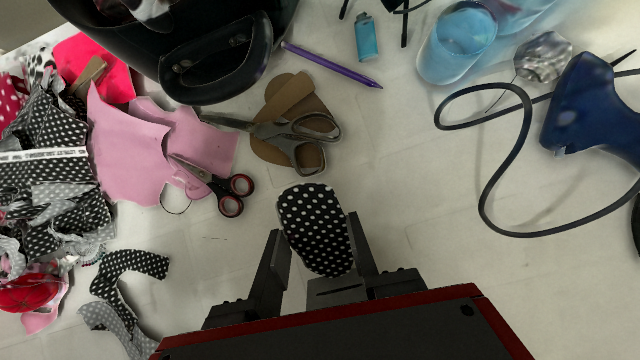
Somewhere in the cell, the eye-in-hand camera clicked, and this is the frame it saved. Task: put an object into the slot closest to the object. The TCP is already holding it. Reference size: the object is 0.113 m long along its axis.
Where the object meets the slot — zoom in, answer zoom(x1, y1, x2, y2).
zoom(240, 150, 410, 320)
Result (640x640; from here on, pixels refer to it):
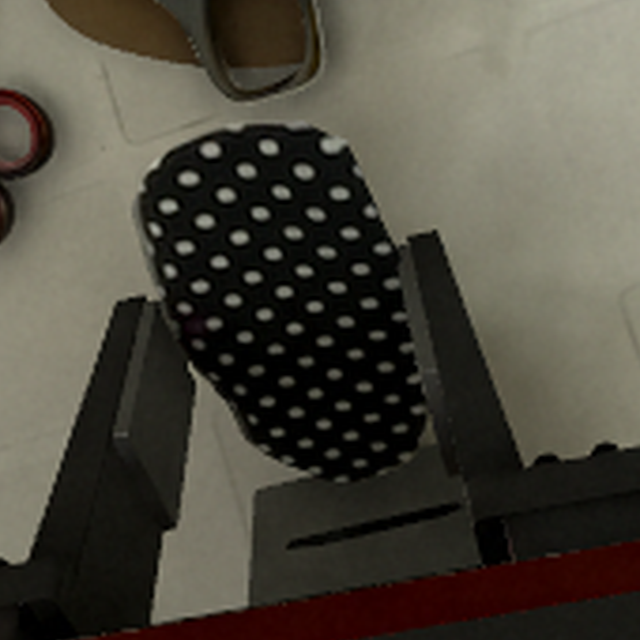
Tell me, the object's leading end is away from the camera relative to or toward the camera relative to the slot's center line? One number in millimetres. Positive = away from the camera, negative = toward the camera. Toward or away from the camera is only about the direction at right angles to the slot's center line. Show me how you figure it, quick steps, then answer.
Leading end at [361, 479], slot at [372, 527]
Gap along the axis ≈ 10.2 mm
Pushed straight in, it lands at [373, 504]
Its miss has a component of 19.2 px away from the camera
Scale that way ≈ 3.38 px/mm
Offset = 19.2 / 3.38 = 5.7 mm
So: 5.7
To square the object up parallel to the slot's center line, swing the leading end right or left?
right
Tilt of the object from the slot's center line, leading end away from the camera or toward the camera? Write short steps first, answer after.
If it were straight, the object would be seen about 41° from end-on
It's seen about 34° from end-on
Its rear end leans 41 - 34 = 7° toward the camera, so its leading end points away from the camera
So: away
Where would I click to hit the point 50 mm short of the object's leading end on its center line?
[310, 352]
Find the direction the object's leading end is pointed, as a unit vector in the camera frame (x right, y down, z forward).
[0.27, 0.81, 0.52]
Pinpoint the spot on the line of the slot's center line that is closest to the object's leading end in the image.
[360, 501]
